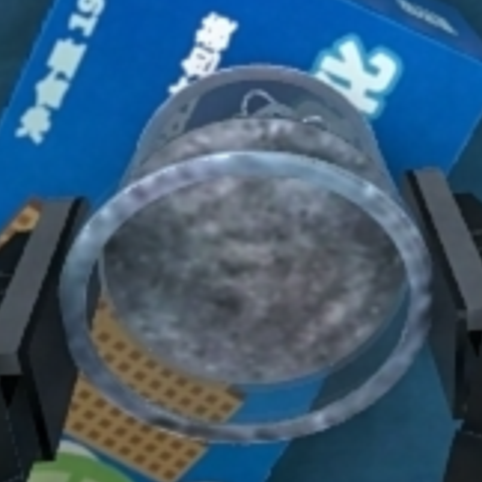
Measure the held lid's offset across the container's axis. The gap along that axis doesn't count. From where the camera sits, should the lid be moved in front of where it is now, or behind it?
behind

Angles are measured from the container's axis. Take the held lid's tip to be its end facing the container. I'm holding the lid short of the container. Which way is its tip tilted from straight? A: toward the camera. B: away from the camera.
A

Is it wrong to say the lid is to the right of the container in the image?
Yes

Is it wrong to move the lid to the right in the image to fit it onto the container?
No
